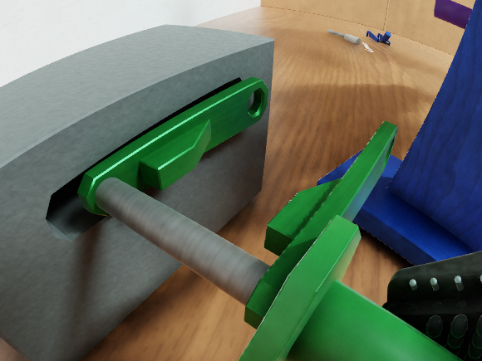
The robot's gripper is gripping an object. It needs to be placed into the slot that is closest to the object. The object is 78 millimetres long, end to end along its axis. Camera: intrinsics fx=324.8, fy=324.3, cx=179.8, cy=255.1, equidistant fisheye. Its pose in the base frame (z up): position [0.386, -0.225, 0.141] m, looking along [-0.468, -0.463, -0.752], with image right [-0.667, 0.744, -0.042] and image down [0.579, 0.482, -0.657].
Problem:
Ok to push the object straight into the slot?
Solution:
No. Tilt the object's tail end 2.0° farther from the camera, pivoting on its leading end. Move the object 5.3 mm down in the image and 3.1 mm closer to the camera. Then guide it straight in.

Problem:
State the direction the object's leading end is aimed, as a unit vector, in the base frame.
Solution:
[-0.03, -1.00, -0.02]

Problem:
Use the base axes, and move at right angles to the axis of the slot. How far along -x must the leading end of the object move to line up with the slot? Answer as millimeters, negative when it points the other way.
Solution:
-5.6

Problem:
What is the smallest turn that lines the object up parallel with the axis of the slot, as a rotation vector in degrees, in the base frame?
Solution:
[-1, 0, 1]

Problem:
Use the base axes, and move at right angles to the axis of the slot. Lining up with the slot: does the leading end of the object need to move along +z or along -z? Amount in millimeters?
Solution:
-z, 2.4 mm

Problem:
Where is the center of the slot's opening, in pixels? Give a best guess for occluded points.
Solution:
(169, 146)

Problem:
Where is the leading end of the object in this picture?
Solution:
(187, 131)

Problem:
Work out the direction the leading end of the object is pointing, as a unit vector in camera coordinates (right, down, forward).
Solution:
[-0.73, -0.48, 0.49]

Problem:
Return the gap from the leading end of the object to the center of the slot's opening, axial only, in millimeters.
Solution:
1.3 mm

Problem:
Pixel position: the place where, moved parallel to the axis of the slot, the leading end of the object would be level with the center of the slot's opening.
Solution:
(183, 129)

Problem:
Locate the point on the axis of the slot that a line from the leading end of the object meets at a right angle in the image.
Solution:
(173, 147)

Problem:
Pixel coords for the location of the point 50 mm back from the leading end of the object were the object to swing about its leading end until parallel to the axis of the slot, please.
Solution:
(378, 217)
